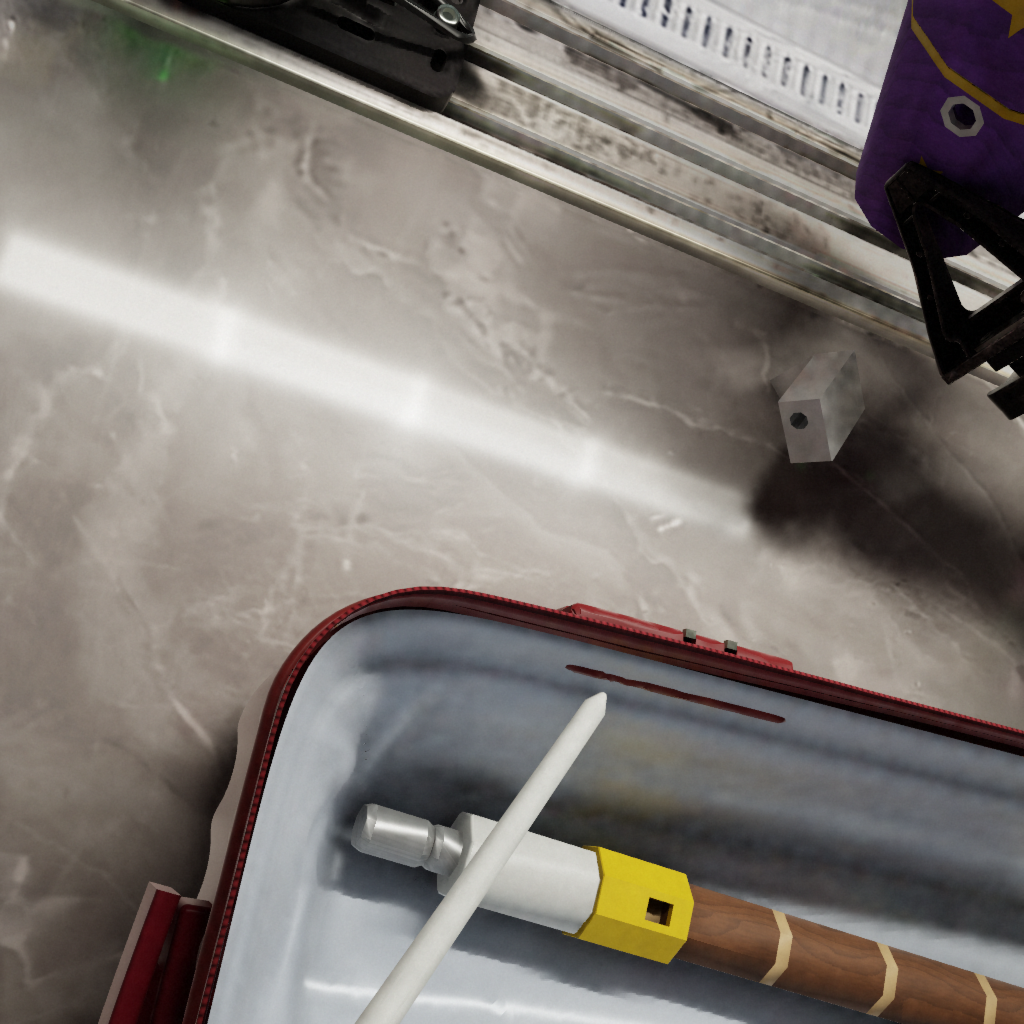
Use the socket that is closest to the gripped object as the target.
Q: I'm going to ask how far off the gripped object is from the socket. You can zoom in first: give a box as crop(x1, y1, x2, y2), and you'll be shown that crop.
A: crop(300, 260, 920, 880)
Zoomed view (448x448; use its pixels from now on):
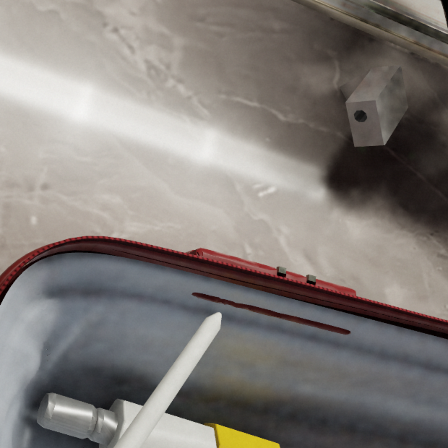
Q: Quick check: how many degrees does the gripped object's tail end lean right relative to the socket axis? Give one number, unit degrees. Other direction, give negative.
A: 4.9
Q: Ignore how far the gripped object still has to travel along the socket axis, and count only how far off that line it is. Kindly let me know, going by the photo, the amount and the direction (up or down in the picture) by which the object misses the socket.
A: Up, 5.7 mm
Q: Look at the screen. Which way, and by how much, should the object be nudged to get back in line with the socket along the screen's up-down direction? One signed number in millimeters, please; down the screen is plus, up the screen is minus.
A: +5.7 mm
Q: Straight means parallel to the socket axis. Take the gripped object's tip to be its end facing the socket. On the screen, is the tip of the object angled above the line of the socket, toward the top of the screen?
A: No
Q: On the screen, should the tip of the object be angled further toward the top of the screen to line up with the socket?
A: Yes
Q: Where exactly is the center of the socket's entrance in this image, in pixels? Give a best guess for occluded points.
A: (360, 116)
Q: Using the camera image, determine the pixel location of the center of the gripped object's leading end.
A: (219, 314)
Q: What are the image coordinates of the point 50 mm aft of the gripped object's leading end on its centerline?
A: (163, 395)
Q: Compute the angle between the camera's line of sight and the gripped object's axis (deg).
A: 35.4°
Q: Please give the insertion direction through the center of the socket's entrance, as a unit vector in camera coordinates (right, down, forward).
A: [0.48, -0.46, 0.74]
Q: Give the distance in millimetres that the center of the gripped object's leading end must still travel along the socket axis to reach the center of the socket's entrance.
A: 183.5 mm
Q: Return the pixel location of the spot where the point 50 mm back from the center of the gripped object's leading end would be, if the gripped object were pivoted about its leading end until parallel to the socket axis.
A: (149, 411)
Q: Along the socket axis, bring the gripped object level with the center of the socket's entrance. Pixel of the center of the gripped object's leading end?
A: (367, 107)
